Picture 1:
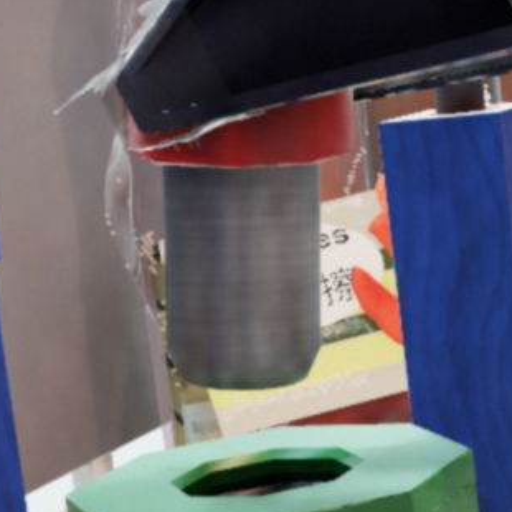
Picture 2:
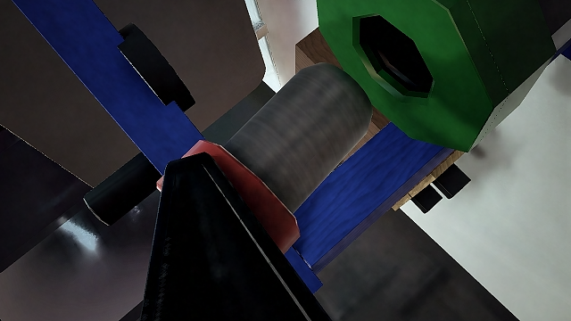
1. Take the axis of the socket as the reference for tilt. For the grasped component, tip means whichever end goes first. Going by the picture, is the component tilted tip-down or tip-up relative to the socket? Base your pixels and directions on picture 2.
tip-up
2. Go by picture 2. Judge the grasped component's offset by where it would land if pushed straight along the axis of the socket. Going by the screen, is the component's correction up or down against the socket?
The correction is down on the screen.
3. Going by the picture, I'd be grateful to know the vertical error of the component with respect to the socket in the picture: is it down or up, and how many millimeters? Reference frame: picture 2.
Up, 2 mm
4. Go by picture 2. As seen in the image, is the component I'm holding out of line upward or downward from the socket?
upward
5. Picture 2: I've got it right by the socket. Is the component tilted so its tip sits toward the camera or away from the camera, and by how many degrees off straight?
Tip away from the camera, 3.2°
